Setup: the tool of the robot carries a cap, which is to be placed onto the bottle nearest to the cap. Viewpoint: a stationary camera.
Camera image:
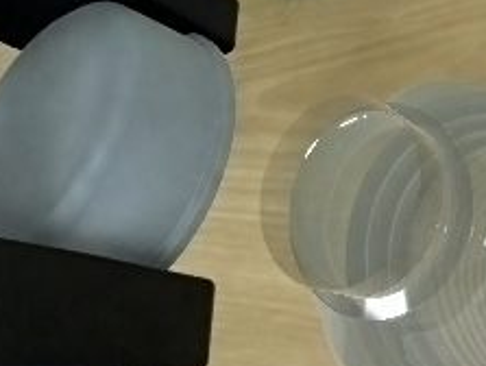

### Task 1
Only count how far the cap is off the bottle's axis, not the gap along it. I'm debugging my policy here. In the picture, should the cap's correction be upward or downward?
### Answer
Upward

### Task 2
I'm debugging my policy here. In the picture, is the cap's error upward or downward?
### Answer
Downward

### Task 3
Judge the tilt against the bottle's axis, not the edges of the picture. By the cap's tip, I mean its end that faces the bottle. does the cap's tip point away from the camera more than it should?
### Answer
no

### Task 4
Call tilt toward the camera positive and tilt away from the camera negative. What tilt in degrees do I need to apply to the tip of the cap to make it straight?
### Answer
-4°

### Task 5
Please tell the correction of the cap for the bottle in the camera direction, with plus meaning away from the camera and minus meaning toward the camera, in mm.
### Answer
-9.8 mm

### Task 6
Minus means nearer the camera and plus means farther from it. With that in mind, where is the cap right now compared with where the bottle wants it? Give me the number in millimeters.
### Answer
+9.8 mm

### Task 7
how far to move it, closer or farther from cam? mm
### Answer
closer, 9.8 mm
